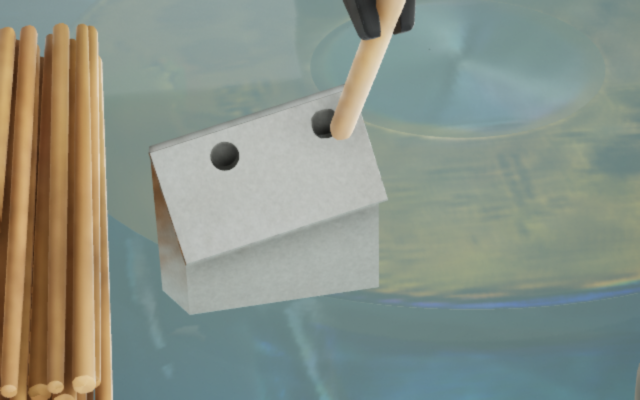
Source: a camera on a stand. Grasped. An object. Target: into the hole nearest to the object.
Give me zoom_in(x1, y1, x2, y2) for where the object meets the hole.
zoom_in(290, 70, 390, 170)
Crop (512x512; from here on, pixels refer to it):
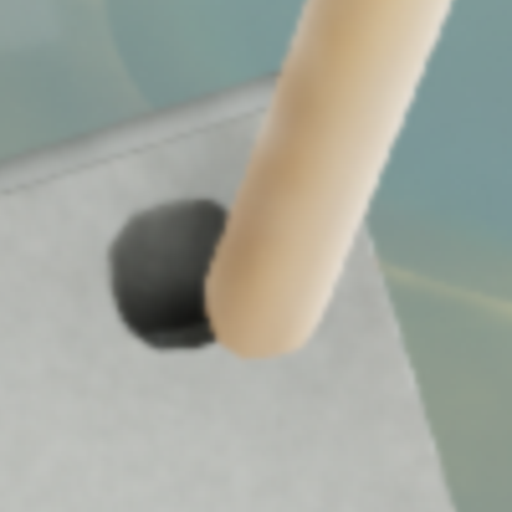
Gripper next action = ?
Tilt the object's back end 17° toward the bottom of the picture, pivoting on its leading end. Shift the object 3.2 mm to the left. Then slide it straight in.
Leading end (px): (260, 306)
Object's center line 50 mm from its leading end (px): (333, 116)
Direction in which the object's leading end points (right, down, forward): [-0.07, 0.17, 0.98]
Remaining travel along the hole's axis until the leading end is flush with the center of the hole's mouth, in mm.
Hard to tell when looking along the axis: roughly 0 to 31 mm. A side view would settle it.
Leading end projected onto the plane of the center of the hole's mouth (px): (234, 286)
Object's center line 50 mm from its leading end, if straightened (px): (351, 373)
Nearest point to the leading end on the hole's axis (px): (209, 294)
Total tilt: 17°
